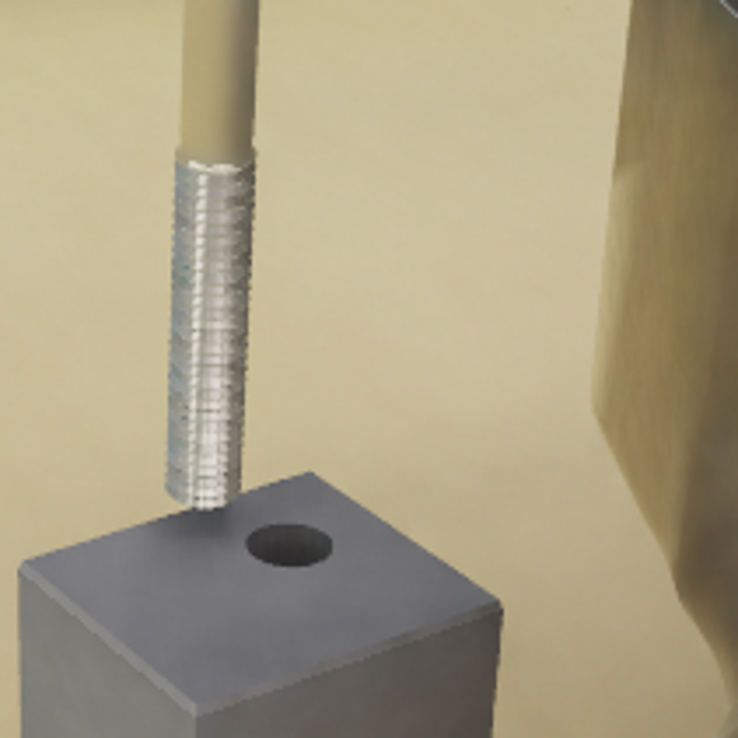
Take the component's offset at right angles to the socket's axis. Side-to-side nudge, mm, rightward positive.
5.5 mm
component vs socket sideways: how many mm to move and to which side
5.5 mm, right
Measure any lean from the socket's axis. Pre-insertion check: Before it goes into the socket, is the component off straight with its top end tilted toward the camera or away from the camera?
Its top end is tilted 6° toward the camera.
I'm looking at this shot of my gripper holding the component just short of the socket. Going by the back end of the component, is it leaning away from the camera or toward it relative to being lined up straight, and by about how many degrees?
Toward the camera, 6°
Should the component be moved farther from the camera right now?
No
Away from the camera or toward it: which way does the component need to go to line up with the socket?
toward
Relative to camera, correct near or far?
Near
